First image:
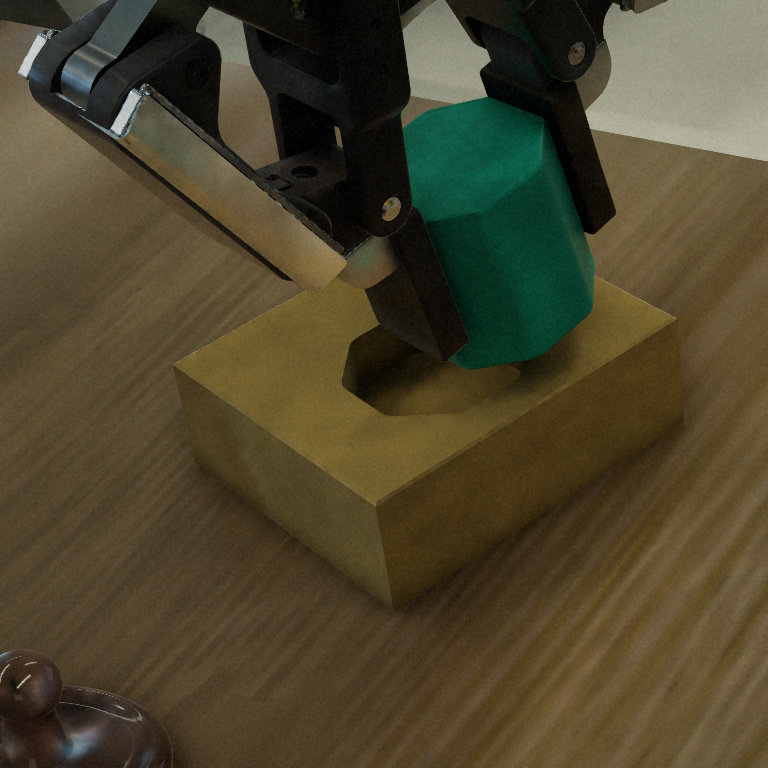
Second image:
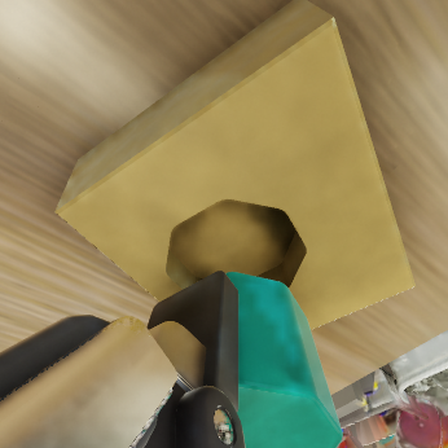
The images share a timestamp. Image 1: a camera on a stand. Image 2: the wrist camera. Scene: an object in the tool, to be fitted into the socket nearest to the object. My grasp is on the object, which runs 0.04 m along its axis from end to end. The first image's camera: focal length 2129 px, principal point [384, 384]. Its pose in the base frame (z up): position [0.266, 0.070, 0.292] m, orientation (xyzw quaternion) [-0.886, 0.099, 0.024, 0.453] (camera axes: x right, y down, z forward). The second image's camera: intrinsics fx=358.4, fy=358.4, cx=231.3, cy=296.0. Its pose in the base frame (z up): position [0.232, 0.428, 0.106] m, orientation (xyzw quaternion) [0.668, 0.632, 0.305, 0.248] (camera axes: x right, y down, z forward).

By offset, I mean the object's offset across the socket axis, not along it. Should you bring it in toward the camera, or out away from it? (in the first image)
In toward the camera
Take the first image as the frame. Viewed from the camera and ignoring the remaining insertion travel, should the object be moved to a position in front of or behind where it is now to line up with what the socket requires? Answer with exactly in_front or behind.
in_front
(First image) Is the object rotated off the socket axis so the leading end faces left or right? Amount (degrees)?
10.8° right
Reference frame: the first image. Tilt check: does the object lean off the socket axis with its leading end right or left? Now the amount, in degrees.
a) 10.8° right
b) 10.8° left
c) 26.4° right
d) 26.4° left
a
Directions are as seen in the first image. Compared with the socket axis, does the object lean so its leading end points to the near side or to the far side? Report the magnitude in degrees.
5.9° to the far side
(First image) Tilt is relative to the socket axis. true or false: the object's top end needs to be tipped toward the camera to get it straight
false
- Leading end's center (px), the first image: [508, 303]
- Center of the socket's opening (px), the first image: [433, 358]
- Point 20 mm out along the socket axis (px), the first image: [422, 281]
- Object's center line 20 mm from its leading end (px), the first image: [481, 232]
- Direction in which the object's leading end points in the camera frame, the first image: [0.31, 0.70, 0.65]
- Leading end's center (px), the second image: [240, 327]
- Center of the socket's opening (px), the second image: [236, 261]
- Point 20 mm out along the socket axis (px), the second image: [244, 314]
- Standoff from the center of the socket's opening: 10.0 mm
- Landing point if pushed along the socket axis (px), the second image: [237, 302]
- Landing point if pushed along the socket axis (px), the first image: [513, 342]
